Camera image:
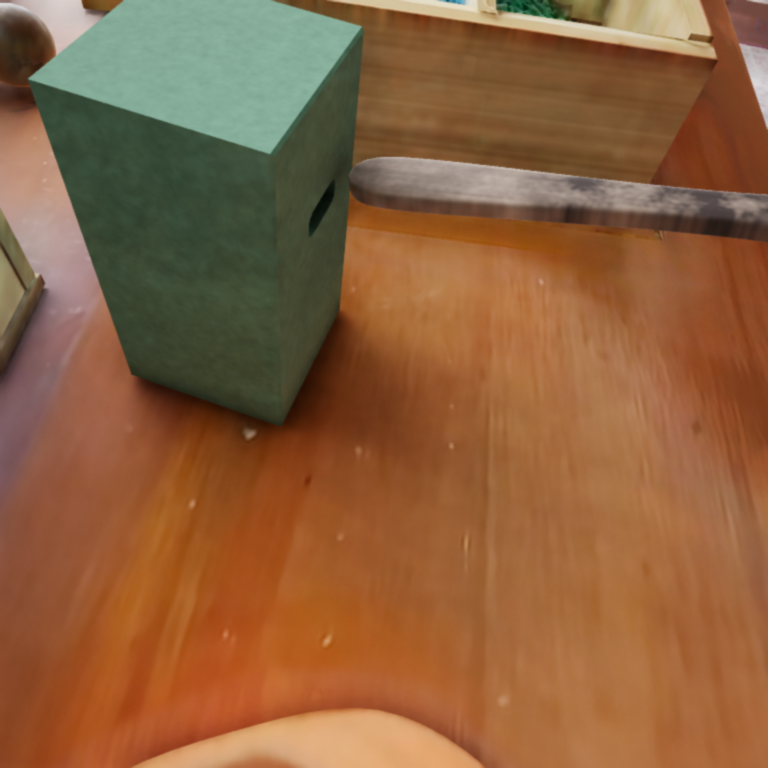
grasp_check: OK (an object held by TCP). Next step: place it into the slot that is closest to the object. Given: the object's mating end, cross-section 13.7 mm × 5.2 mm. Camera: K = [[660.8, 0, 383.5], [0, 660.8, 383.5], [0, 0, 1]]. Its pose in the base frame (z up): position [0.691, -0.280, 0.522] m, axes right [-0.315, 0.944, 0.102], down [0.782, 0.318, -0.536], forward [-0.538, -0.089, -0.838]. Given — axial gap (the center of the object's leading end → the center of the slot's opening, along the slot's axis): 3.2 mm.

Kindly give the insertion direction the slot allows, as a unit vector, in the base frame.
[0.00, -1.00, 0.00]
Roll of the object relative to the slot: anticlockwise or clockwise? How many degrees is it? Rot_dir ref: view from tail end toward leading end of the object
Anticlockwise, 1°
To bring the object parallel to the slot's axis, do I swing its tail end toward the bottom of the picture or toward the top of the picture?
Down
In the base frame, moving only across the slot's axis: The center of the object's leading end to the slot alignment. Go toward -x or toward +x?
+x
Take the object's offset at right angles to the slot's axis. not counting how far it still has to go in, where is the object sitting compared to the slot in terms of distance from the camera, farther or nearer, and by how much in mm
farther, 5.2 mm
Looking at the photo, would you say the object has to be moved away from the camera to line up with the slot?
No
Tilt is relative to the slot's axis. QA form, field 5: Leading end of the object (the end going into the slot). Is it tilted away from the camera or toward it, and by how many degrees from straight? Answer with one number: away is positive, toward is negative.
9°
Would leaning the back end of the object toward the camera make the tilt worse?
Yes
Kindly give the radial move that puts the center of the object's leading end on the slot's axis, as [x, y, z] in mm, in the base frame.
[8.9, 0.0, -2.0]
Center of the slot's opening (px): (322, 207)
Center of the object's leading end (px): (351, 178)
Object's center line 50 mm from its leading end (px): (590, 201)
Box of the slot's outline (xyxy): [308, 178, 335, 237]
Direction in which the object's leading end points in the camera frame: [-0.94, -0.18, 0.28]
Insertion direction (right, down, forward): [-0.94, -0.32, 0.09]
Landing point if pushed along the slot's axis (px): (337, 174)
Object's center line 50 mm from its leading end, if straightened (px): (576, 248)
